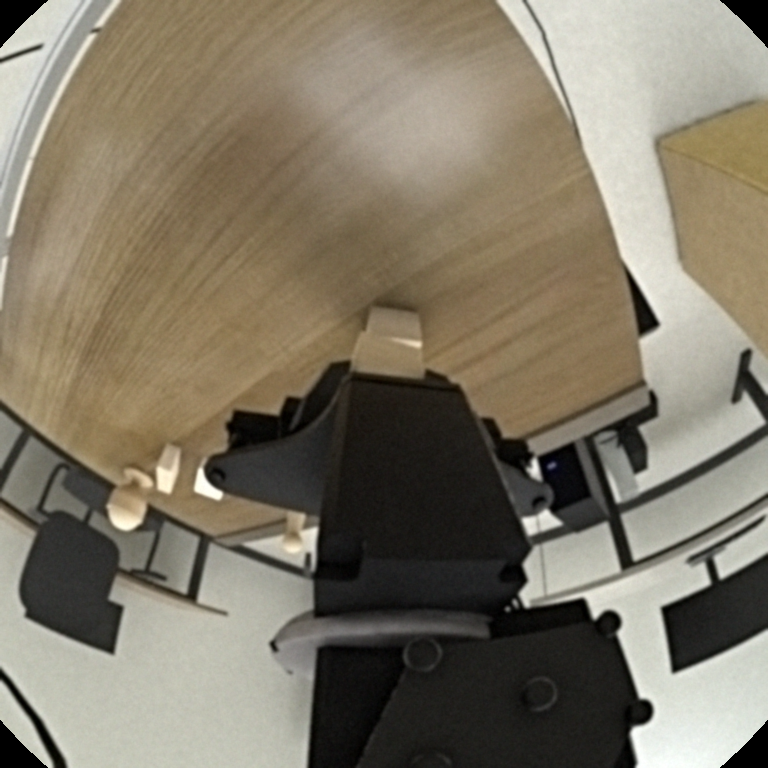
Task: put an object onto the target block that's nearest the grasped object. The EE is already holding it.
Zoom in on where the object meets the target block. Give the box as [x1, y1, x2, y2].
[290, 200, 480, 390]
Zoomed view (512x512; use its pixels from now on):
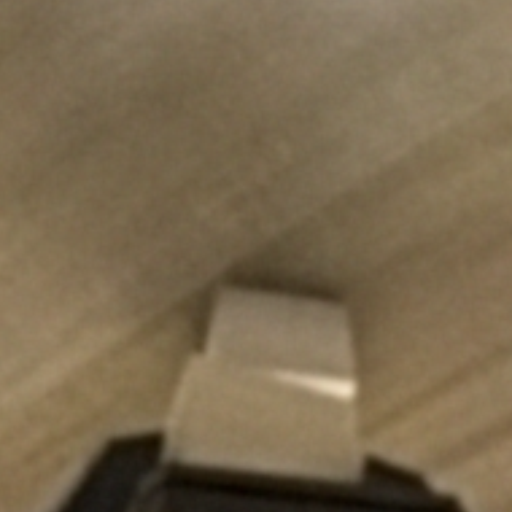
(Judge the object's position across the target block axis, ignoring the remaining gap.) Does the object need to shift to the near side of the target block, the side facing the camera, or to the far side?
far
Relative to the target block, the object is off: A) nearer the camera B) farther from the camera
A
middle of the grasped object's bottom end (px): (247, 436)
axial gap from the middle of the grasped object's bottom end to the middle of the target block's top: 22 mm
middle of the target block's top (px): (271, 428)
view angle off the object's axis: 40 deg
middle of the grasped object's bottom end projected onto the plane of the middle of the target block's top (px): (249, 359)
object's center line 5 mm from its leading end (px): (246, 455)
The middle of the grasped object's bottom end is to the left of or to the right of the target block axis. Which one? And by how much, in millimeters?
left, 4 mm
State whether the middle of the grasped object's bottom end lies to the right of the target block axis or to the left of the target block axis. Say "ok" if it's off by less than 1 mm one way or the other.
left
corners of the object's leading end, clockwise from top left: (192, 351), (354, 397), (296, 510), (148, 472)
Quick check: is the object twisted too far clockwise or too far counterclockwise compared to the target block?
clockwise
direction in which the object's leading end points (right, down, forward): [0.02, -0.69, 0.72]
